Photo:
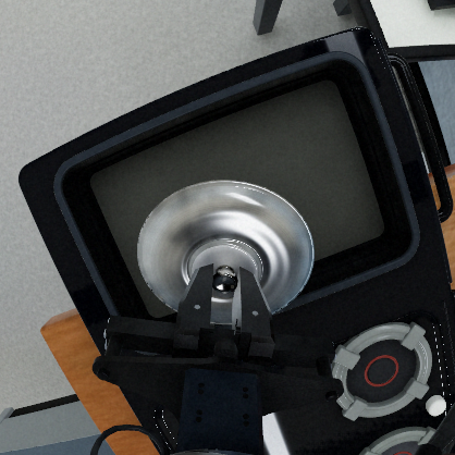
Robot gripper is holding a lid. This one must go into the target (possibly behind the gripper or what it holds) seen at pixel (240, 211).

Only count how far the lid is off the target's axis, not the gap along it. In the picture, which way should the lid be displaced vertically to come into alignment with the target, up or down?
Up
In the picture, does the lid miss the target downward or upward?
It misses downward in the picture.
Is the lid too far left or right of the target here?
left
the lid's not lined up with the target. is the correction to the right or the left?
to the right
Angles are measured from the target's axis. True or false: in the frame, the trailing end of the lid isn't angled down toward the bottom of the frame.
False
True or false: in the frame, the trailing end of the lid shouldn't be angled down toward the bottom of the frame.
True
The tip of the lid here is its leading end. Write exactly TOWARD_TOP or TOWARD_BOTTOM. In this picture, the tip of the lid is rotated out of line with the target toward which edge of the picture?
TOWARD_TOP
